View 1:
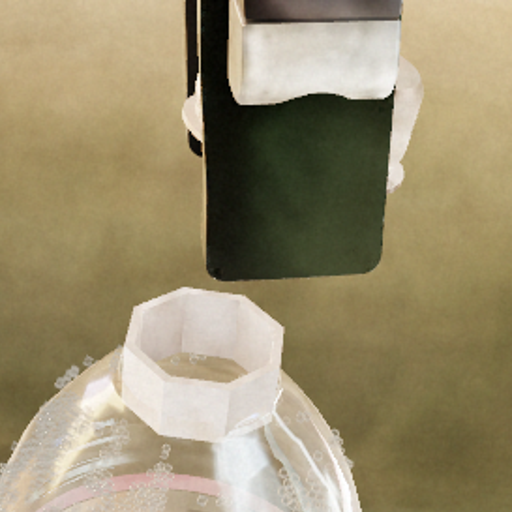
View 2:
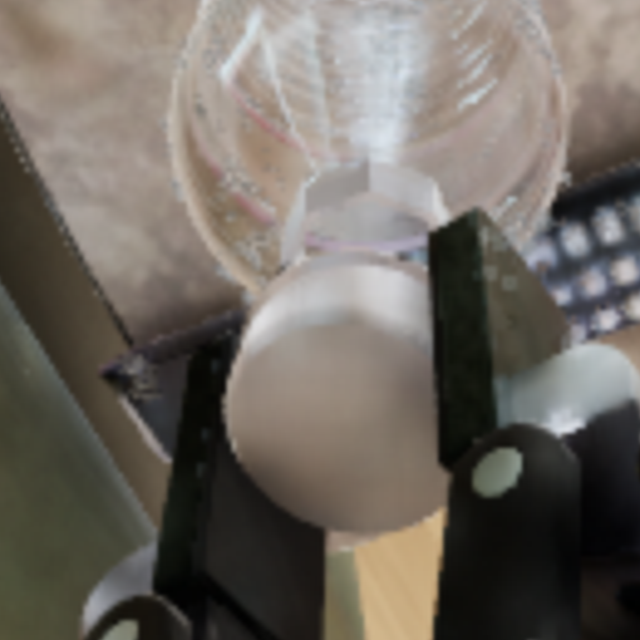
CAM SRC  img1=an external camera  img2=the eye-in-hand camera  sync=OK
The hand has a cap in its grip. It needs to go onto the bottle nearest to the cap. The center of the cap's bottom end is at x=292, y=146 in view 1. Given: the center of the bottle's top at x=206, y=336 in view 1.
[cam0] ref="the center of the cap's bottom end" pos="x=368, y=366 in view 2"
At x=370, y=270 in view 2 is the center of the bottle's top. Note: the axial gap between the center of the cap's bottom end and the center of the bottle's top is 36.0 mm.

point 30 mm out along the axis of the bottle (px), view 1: x=225, y=165
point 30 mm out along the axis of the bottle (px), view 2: x=374, y=399
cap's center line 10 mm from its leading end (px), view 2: x=349, y=412
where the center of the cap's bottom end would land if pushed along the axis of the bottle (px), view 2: x=364, y=212
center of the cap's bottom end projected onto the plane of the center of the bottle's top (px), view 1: x=261, y=355
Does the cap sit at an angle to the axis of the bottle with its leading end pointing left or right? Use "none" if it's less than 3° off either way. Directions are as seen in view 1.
left
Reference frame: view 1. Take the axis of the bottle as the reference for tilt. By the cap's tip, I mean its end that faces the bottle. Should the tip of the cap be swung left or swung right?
It should be swung right.
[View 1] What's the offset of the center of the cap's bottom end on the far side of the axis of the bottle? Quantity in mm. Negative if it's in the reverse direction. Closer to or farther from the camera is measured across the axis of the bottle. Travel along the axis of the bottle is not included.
-3
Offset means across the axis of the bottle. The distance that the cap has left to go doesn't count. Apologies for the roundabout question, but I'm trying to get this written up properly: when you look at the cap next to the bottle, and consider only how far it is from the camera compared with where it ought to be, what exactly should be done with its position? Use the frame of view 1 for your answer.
Move it farther from the camera
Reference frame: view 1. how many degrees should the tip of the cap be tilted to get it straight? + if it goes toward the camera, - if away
-10°
